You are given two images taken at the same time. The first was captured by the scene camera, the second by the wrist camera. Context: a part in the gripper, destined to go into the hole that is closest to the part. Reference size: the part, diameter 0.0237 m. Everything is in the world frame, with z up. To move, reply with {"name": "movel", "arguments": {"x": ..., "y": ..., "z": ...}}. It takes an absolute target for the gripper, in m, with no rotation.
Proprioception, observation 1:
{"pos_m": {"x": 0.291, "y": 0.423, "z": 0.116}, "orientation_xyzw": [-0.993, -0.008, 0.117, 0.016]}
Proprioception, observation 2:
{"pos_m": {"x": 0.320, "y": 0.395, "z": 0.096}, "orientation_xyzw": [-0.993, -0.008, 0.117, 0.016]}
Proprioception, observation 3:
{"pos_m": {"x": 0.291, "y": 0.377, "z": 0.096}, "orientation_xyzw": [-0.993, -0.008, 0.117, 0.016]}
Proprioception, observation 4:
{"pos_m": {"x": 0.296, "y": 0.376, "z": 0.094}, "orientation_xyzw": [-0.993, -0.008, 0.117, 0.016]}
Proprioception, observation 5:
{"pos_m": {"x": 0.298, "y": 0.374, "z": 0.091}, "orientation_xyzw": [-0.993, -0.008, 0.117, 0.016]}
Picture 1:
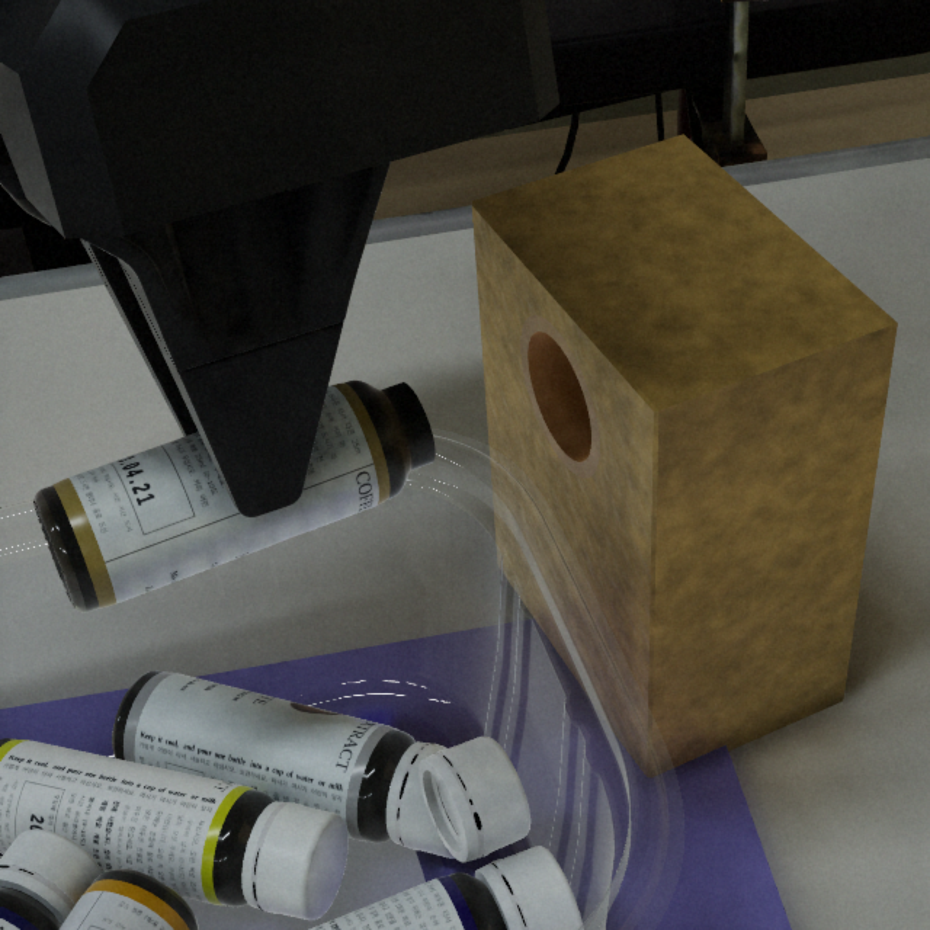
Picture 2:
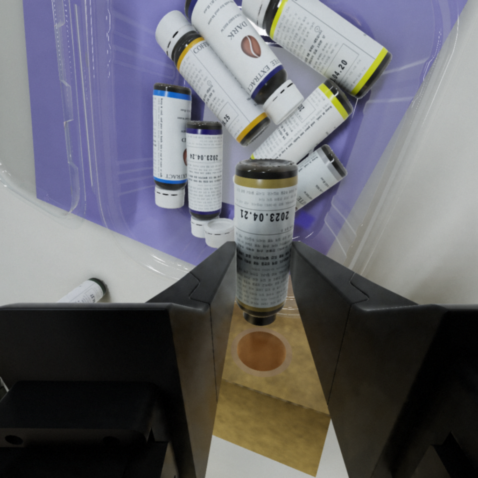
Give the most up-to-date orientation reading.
[-0.993, -0.008, 0.117, 0.016]
